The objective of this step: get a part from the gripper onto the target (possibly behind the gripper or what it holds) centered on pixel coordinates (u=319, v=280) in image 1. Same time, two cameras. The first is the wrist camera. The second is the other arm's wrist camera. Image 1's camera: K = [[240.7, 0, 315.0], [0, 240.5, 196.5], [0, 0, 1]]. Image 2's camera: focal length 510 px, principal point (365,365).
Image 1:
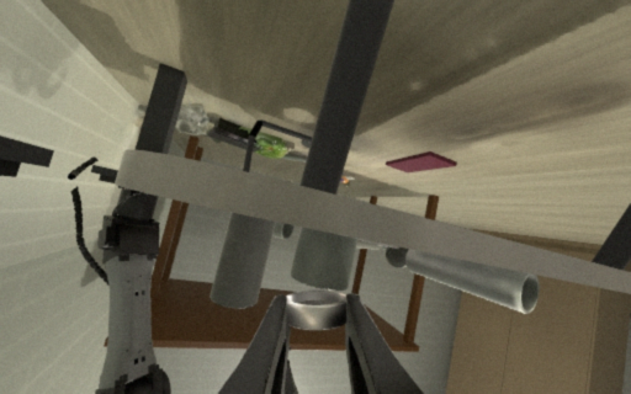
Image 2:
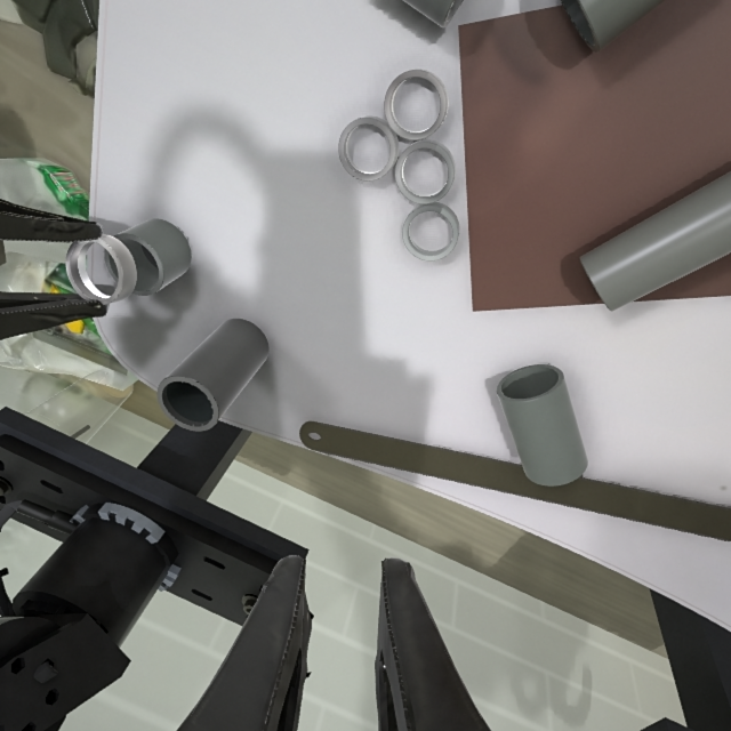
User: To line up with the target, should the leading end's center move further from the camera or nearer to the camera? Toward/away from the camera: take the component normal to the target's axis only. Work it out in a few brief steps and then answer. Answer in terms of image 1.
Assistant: Image 1: leading end at (316,297), target at (319,280)
Image 2: leading end at (109,268), target at (133,265)
Let g be the gap along the axis, d the offset away from image 1's camera, and s the offset to the right in image 1
s ≈ 0.4 mm
In image 1 it looks 6.7 mm out along the axis: 0.97 g - 0.23 d = 6.7
In image 2 it looks 8.3 mm out along the axis: 0.67 g - 0.67 d - 0.32 s = 8.3
Solving: g = 5.1 mm, d = -7.4 mm
Final answer: further
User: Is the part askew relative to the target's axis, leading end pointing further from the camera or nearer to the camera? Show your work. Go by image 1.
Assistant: Leading end at (316,297)
10 mm back along its center line: (316,323)
If it were straight, that would be at (311,322)
The difference has a component of 0.5 px nearer to the camera
At about 1.05 px/mm, that's 0.5 / 1.05 = 0.5 mm
Its tail end leans asin(0.5 / 10) = 3° that way, so its leading end points further from the camera
Final answer: further
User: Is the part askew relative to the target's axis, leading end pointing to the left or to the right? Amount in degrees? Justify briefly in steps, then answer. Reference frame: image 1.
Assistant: Leading end at (316,297)
10 mm back along its center line: (316,323)
If it were straight, that would be at (311,322)
The difference has a component of 5.7 px to the right
At about 2.49 px/mm, that's 5.7 / 2.49 = 2.3 mm
Its tail end leans asin(2.3 / 10) = 13° that way, so its leading end points to the left
Final answer: left, 13°
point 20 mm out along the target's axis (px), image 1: (309,326)
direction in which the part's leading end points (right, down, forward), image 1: [-0.01, -0.99, 0.15]
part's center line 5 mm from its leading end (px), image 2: (99,270)
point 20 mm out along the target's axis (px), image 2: (100,284)
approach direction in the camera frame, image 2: [0.23, -0.51, 0.83]
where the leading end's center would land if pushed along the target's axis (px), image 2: (117,264)
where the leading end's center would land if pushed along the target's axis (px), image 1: (319,284)
